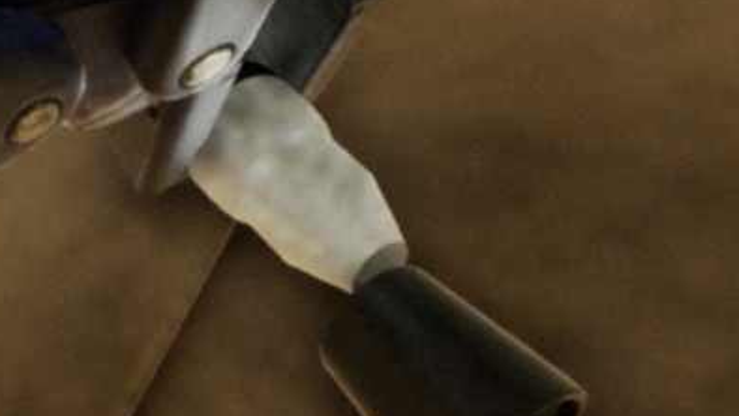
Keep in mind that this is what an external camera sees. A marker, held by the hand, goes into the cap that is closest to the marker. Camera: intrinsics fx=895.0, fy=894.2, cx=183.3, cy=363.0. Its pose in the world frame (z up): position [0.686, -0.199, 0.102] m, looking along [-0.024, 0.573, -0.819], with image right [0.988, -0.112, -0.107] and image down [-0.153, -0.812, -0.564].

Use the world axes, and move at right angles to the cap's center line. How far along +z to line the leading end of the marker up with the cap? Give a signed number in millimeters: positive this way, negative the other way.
-3.1
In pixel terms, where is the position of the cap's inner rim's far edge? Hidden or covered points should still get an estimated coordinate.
[393, 336]
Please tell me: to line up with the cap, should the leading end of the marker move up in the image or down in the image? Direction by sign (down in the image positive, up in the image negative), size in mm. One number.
4.5
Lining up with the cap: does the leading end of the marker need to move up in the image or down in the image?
down
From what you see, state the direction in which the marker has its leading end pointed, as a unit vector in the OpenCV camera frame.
[0.52, 0.67, -0.53]
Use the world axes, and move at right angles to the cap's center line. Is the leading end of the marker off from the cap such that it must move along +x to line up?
no
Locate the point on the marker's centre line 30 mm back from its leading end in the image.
[236, 129]
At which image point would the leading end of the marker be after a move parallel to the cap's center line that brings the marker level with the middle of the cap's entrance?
[398, 287]
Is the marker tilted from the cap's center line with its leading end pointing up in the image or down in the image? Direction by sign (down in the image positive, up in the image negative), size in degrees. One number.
1.1
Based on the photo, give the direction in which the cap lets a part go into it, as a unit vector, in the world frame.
[0.44, -0.90, 0.01]
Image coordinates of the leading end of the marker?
[380, 270]
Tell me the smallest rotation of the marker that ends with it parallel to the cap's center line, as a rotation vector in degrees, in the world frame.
[-1, 0, 1]
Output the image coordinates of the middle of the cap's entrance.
[372, 318]
